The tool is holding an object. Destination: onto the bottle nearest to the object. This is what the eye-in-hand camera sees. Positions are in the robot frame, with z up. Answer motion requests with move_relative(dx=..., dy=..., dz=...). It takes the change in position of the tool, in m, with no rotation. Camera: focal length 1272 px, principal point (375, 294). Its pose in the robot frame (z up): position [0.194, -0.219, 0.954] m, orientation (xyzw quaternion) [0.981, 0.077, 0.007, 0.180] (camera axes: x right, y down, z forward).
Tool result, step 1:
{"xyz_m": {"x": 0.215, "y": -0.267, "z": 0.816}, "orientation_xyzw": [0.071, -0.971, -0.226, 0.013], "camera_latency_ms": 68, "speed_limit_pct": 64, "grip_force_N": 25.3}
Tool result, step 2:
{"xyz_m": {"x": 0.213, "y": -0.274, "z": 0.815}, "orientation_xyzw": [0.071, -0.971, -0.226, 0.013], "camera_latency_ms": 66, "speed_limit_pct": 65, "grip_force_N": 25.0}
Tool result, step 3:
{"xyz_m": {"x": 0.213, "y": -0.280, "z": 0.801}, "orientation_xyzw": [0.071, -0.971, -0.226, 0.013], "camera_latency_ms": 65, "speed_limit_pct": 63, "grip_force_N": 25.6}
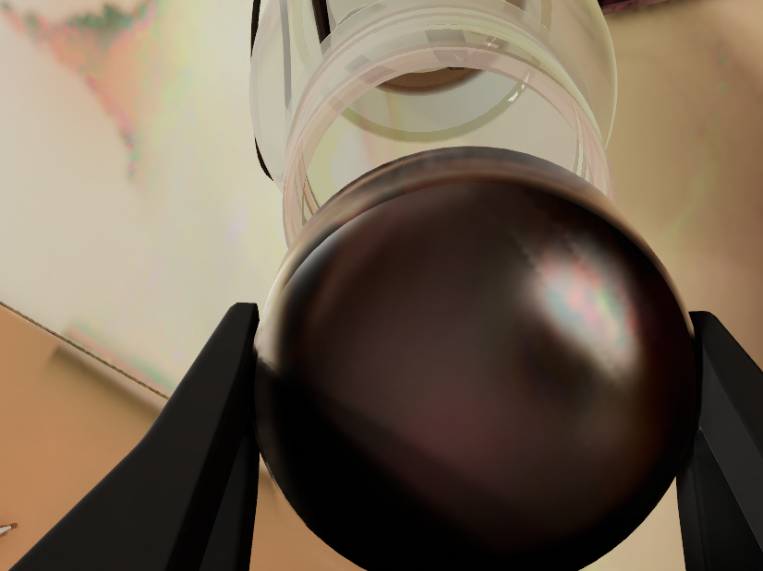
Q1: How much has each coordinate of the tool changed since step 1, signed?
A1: {"x": -0.002, "y": -0.013, "z": -0.015}
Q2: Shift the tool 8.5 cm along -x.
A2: move_relative(dx=-0.085, dy=0.000, dz=0.000)
